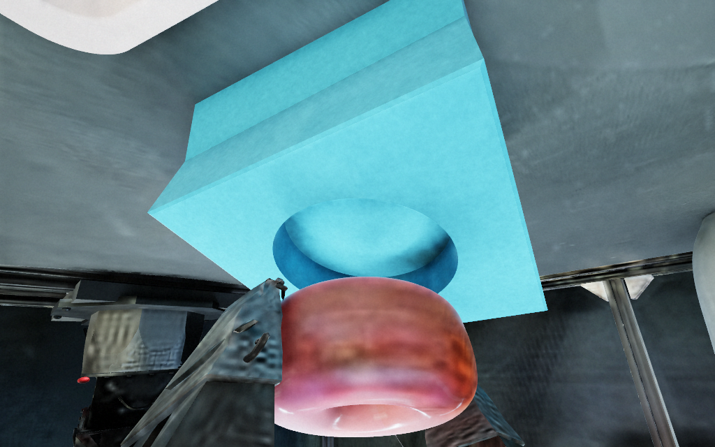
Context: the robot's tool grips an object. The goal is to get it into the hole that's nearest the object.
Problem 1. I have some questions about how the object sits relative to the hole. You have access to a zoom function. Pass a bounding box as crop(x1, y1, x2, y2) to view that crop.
crop(200, 107, 540, 447)
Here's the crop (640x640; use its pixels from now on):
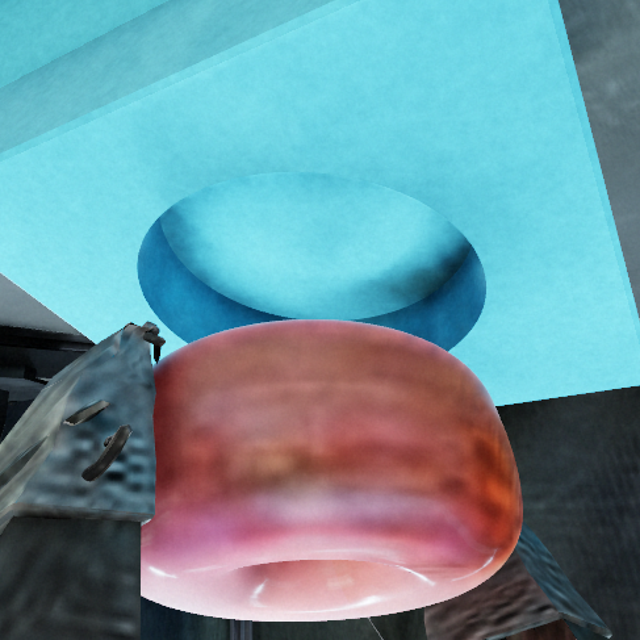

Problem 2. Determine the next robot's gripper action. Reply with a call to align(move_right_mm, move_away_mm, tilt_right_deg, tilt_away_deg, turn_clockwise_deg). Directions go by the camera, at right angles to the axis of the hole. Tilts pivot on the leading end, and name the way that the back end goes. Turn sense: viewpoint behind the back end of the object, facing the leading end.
align(-0.8, 0.0, -6, 0, 0)

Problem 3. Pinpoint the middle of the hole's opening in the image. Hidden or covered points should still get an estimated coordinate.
(308, 298)

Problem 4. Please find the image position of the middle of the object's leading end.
(304, 400)

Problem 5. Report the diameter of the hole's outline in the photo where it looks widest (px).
350

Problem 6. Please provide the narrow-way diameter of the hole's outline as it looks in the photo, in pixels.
208

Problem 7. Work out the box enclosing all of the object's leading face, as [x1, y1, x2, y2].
[140, 310, 465, 462]

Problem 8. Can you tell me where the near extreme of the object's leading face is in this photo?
(312, 309)

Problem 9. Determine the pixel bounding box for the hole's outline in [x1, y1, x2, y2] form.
[137, 172, 486, 382]

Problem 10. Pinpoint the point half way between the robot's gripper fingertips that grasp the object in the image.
(310, 405)

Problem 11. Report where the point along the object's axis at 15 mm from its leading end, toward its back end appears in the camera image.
(307, 498)

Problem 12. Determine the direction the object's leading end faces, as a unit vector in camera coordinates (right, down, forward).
[-0.02, -0.74, 0.68]

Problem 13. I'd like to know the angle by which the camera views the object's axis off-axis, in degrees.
64

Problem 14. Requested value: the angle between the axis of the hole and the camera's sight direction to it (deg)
55

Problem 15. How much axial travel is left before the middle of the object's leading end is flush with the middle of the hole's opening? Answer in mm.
20.0 mm

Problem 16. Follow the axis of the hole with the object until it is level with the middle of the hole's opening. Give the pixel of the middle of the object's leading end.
(312, 298)
